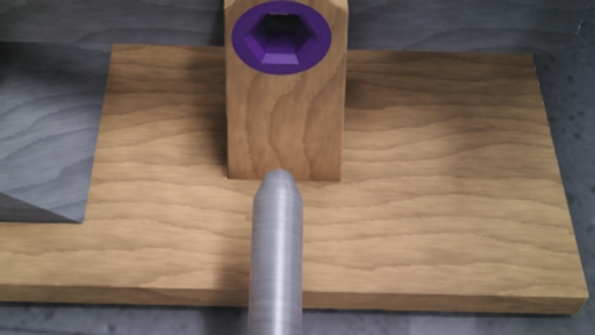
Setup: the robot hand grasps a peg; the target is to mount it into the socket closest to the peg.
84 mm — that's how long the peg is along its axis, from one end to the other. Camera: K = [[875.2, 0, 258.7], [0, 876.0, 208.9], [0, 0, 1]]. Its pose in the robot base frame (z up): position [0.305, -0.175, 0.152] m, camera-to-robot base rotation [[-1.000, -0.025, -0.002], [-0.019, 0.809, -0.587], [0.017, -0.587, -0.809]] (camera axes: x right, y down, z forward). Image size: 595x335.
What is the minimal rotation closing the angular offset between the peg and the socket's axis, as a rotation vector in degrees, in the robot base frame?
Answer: [10, 0, 1]
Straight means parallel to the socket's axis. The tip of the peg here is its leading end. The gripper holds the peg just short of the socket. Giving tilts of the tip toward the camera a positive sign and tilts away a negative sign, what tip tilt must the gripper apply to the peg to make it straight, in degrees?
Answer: -10°
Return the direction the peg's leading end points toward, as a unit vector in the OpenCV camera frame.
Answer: [0.04, -0.90, 0.43]
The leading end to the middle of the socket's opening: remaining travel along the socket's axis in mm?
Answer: 24.1 mm
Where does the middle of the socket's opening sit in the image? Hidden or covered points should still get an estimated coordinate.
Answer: (281, 38)
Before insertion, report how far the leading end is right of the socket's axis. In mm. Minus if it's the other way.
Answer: -0.3
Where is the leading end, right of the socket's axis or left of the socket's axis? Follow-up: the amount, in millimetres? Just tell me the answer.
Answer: 0.3 mm left
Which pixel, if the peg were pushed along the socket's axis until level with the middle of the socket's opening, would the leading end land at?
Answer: (279, 66)
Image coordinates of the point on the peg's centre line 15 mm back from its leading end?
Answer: (276, 260)
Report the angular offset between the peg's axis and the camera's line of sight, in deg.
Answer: 62
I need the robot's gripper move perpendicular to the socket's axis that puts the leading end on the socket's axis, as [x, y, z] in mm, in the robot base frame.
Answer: [-0.1, 0.0, 6.5]
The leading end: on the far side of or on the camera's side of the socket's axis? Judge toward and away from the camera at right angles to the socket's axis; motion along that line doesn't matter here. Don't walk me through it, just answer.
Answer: far side
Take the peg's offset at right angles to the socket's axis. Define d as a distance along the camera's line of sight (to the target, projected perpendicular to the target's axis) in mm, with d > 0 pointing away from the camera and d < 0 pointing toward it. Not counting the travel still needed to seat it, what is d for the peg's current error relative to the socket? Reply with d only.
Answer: 6.5
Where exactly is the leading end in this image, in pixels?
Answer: (279, 174)
